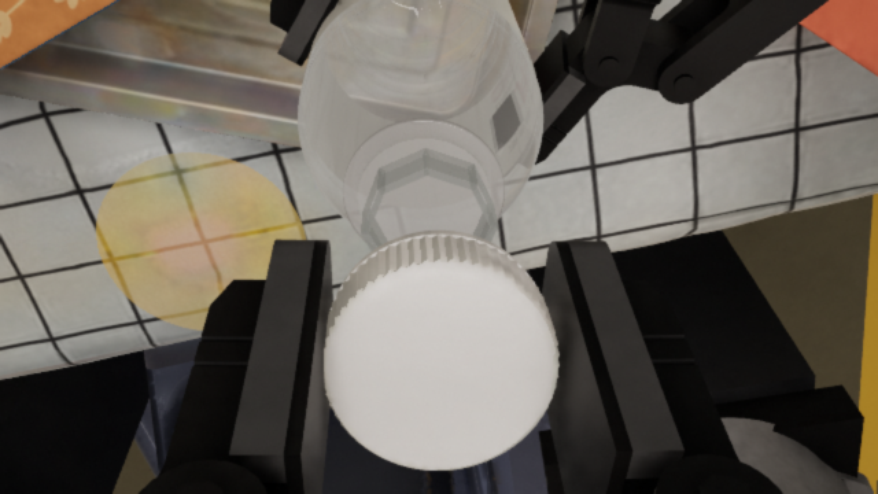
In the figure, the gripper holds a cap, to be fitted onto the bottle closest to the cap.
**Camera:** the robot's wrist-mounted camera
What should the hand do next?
Tilt the cap's tail end 11 degrees away from the camera, pivoting on its leading end. Move the cap 7 mm away from the camera. Then push it straight on.

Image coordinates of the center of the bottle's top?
(430, 229)

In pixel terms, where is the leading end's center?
(437, 330)

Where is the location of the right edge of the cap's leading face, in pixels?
(545, 324)

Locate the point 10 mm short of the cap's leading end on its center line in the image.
(441, 366)

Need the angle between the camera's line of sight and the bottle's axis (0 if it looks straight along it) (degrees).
30 degrees

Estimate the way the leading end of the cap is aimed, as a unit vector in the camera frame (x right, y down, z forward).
[-0.05, -0.35, 0.94]

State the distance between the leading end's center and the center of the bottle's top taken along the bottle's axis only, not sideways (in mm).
39 mm

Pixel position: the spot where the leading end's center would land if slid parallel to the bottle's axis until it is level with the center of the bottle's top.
(430, 196)
